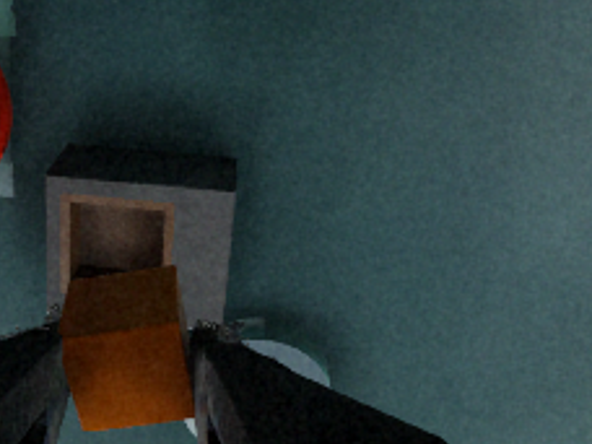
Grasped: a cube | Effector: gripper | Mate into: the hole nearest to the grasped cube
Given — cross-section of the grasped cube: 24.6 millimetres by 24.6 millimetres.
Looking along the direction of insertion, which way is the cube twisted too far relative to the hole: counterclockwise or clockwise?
counterclockwise
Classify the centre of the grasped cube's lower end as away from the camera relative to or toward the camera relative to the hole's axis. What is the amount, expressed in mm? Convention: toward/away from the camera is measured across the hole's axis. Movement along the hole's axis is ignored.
Toward, 8.3 mm
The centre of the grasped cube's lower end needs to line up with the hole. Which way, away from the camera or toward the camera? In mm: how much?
Away, 8.3 mm
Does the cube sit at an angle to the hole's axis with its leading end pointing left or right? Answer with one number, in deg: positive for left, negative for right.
6
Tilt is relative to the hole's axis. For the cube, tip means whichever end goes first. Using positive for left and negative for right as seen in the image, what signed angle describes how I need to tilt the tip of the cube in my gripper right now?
-6°
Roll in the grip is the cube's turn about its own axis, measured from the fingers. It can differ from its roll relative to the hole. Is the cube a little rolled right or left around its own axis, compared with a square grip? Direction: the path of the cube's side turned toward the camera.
Left
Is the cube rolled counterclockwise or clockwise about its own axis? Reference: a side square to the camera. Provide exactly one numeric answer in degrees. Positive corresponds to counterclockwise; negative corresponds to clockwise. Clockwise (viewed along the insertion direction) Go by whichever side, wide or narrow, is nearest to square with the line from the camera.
14
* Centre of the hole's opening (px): (115, 250)
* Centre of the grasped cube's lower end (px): (131, 317)
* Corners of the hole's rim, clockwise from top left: (69, 202), (165, 211), (160, 296), (69, 286)
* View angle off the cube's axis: 32 deg
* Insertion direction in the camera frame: [0.12, -0.33, 0.94]
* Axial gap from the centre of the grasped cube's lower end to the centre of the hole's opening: 45.6 mm
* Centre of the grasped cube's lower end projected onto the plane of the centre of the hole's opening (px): (154, 235)
